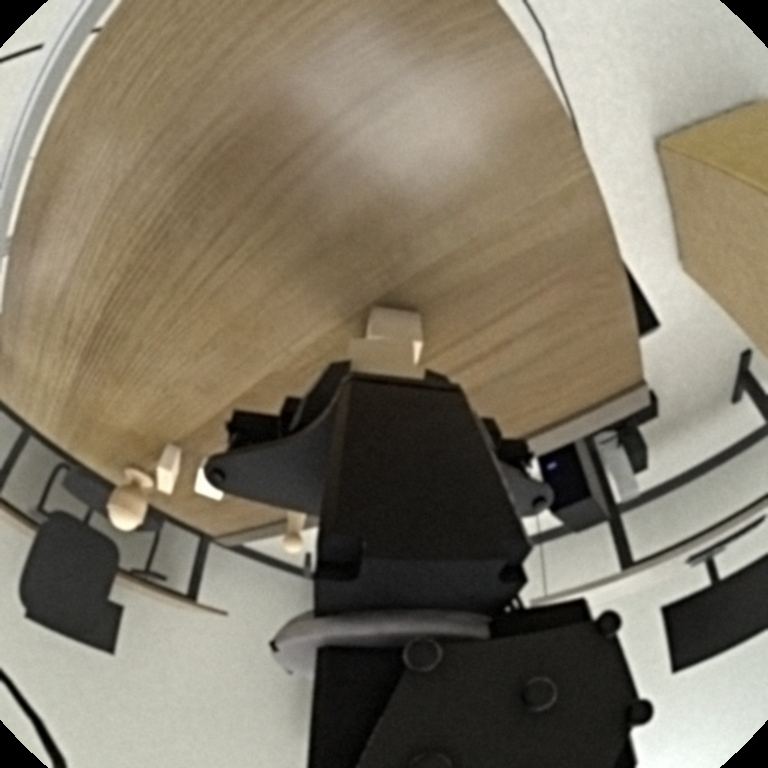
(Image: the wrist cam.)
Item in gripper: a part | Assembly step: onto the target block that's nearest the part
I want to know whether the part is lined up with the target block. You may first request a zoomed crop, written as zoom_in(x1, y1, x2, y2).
zoom_in(300, 240, 480, 420)
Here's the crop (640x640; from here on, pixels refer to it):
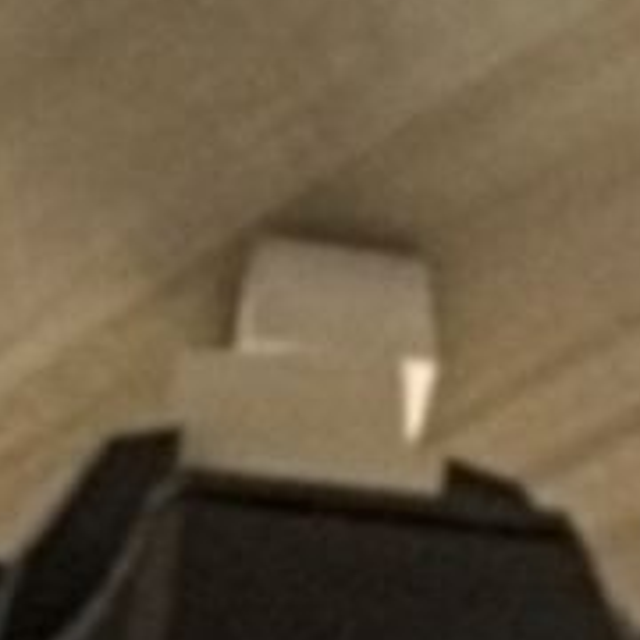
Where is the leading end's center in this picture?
(294, 434)
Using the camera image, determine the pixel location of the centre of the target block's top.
(326, 422)
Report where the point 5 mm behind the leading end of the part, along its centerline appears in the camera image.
(293, 459)
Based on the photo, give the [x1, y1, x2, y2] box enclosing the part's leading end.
[176, 345, 404, 513]
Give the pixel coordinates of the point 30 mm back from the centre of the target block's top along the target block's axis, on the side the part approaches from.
(326, 569)
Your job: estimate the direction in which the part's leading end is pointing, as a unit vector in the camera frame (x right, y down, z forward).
[0.02, -0.69, 0.72]
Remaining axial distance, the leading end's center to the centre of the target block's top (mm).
22 mm
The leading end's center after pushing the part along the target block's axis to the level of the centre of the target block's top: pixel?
(297, 333)
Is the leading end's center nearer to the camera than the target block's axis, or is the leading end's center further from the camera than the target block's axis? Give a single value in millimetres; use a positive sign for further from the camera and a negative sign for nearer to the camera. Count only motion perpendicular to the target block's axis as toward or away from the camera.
-17
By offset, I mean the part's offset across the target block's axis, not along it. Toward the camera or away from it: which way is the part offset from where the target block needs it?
Toward
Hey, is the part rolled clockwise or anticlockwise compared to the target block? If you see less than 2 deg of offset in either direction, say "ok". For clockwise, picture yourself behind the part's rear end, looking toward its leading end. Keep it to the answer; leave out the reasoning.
anticlockwise
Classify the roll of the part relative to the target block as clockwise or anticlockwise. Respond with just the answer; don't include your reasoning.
anticlockwise
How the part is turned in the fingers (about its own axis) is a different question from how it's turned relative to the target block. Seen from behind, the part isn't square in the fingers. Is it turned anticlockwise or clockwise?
anticlockwise
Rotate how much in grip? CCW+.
-10.3°
